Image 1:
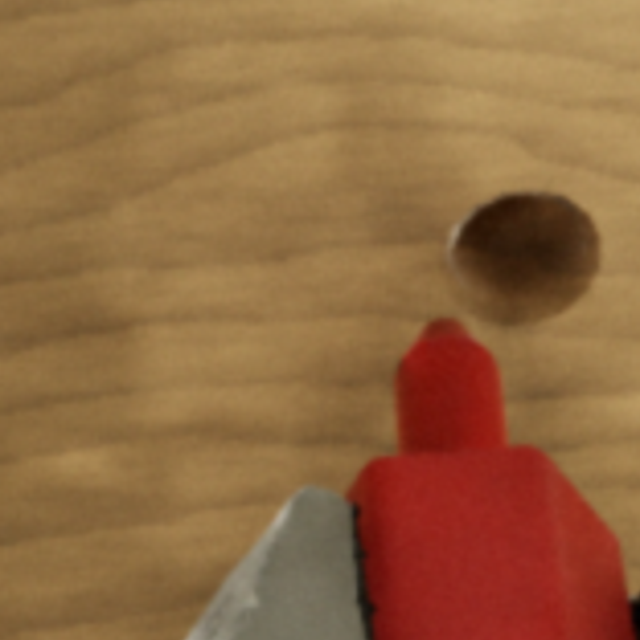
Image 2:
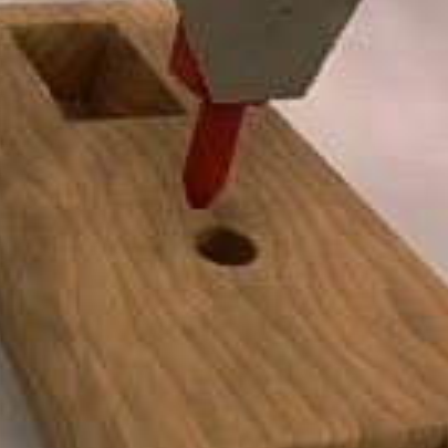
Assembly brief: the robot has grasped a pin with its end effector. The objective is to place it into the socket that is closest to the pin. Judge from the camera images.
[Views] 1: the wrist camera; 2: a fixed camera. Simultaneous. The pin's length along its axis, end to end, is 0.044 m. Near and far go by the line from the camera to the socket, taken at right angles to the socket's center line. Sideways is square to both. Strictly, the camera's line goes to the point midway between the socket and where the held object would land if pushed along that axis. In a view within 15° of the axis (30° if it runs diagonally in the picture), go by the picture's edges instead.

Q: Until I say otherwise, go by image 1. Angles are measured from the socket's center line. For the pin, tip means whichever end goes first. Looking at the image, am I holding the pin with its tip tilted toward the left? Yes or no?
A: No

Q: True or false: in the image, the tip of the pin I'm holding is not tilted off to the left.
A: True

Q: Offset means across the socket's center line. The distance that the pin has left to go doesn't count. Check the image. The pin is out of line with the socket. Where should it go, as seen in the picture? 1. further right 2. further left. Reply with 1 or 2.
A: 1

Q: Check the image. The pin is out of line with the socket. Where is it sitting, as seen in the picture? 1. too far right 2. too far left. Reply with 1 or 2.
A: 2

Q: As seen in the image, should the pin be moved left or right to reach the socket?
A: Right

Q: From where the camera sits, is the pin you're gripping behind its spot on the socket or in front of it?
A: Behind

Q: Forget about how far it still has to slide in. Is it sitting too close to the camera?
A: No
